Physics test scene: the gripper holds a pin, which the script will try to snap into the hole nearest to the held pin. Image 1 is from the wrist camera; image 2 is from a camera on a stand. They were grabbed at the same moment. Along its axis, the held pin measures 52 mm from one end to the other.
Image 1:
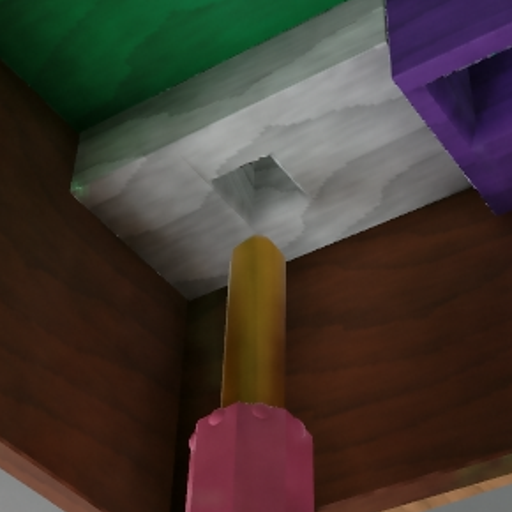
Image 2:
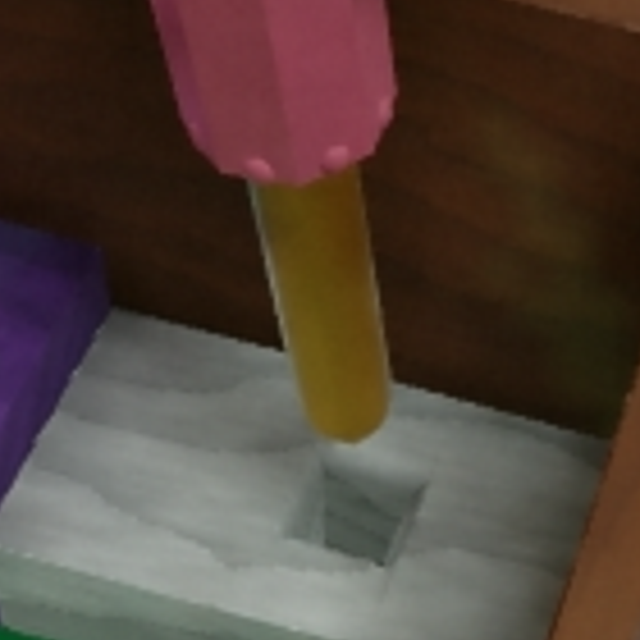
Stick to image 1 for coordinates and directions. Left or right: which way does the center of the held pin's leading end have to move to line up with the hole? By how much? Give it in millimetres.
0 mm

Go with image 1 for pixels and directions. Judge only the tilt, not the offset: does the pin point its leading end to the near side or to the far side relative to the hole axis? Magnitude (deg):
9° to the far side

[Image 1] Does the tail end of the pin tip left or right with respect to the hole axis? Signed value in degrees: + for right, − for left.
0

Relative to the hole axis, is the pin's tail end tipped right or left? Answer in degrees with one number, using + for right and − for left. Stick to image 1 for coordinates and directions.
0
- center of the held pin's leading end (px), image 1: [258, 244]
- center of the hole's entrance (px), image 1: [260, 190]
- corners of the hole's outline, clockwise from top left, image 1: [212, 182], [270, 156], [308, 197], [251, 222]
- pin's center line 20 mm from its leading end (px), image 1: [253, 371]
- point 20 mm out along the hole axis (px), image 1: [256, 324]
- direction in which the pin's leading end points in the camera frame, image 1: [0.02, -0.60, 0.80]
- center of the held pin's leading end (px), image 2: [351, 427]
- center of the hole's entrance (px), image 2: [353, 505]
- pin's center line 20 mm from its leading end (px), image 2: [312, 226]
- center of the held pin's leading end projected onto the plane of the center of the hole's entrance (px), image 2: [350, 508]
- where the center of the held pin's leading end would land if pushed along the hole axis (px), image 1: [260, 188]
